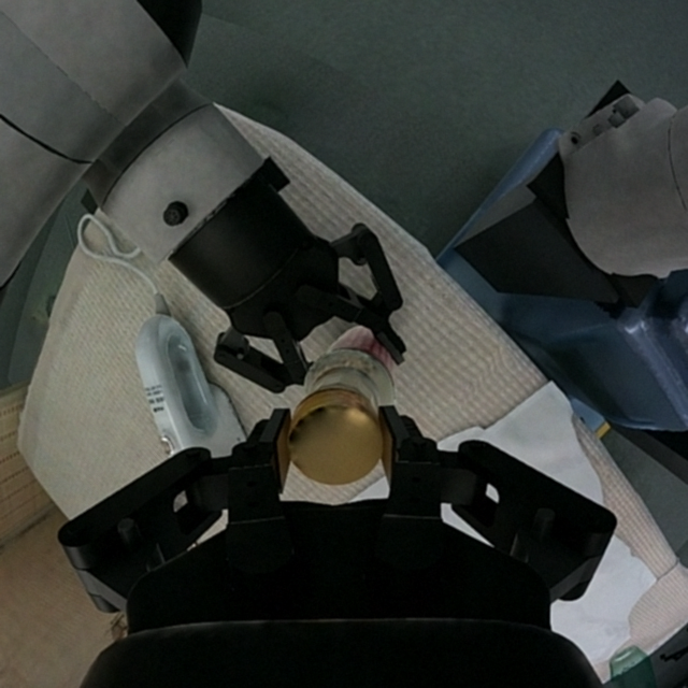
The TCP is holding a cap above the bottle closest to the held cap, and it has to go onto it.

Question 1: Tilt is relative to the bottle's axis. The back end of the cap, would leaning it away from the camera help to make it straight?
No
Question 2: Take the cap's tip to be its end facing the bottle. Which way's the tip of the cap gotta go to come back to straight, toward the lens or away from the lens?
Away
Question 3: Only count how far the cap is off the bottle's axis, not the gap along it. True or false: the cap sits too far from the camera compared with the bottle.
True
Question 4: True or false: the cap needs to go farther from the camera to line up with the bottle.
False
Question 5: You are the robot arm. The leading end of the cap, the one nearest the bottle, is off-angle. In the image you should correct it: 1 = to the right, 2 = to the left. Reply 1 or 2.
1
